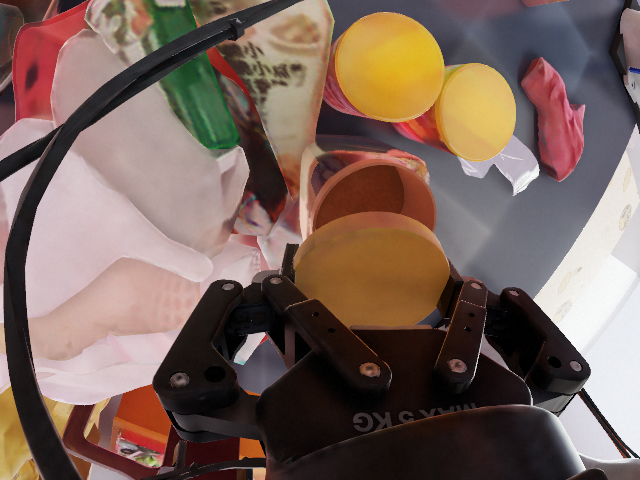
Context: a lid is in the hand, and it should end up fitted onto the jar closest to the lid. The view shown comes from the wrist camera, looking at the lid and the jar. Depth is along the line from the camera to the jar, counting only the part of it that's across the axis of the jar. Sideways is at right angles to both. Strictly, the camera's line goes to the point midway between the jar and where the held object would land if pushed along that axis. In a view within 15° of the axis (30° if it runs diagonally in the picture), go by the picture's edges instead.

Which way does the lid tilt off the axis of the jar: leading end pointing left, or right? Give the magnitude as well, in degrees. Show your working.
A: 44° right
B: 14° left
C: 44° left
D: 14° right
Leading end at (369, 277)
10 mm back along its center line: (371, 292)
If it were straight, that would be at (374, 288)
The difference has a component of 5.0 px left
At about 2.08 px/mm, that's 5.0 / 2.08 = 2.4 mm
Its rear end leans asin(2.4 / 10) = 14° that way, so its leading end points right
Answer: D
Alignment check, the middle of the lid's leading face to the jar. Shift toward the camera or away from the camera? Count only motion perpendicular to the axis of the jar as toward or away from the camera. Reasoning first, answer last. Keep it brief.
Leading end at (369, 277), jar at (378, 227)
Gap along the axis ≈ 24.2 mm
Pushed straight on, it lands at (357, 254)
Its miss has a component of 11.6 px away from the camera
Scale that way ≈ 1.51 px/mm
Offset = 11.6 / 1.51 = 7.7 mm
Answer: toward
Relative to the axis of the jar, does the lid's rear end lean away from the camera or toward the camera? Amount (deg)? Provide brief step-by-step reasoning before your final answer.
Leading end at (369, 277)
10 mm back along its center line: (371, 292)
If it were straight, that would be at (374, 288)
The difference has a component of 1.5 px away from the camera
At about 1.58 px/mm, that's 1.5 / 1.58 = 0.9 mm
Its rear end leans asin(0.9 / 10) = 5° that way, so its leading end points toward the camera
Answer: 5° away
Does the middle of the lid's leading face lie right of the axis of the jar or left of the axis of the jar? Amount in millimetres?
18.1 mm left
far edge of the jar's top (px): (403, 271)
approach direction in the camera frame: [-0.14, -0.44, 0.89]
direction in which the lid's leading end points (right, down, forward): [0.01, -0.62, 0.78]
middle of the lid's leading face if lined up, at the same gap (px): (393, 247)
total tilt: 15°
